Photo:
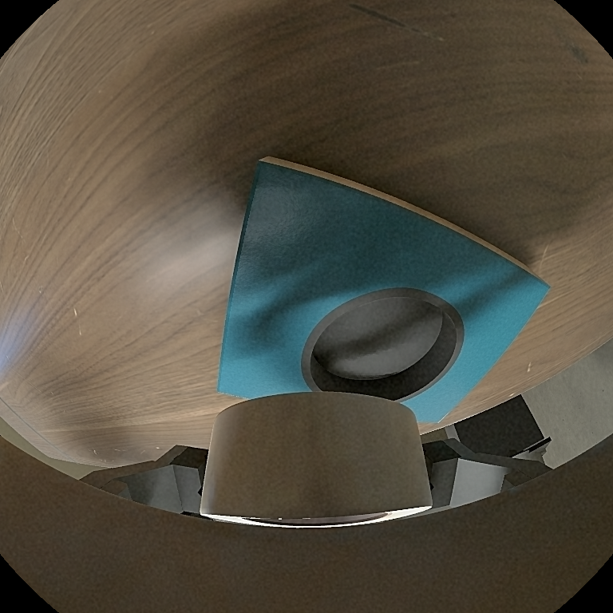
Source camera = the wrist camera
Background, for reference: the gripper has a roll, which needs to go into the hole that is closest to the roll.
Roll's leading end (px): x=314, y=439
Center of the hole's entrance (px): x=386, y=361
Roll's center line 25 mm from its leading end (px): x=316, y=512
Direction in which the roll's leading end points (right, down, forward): [-0.01, -0.67, 0.75]
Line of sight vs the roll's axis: 70°
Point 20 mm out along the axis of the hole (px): x=396, y=396
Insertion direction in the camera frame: [-0.01, -0.57, 0.82]
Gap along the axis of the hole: 39 mm
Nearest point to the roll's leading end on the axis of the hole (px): x=407, y=436
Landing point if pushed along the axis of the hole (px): x=312, y=358

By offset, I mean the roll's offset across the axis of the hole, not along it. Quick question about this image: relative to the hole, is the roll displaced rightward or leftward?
It's displaced leftward.

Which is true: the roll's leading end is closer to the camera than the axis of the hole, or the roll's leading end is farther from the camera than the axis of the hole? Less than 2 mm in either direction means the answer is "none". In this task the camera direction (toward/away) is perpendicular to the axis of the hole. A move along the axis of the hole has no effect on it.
Closer

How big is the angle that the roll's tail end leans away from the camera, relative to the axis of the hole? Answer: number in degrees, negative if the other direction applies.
7

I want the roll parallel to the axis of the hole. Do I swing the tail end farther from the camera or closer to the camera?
Closer
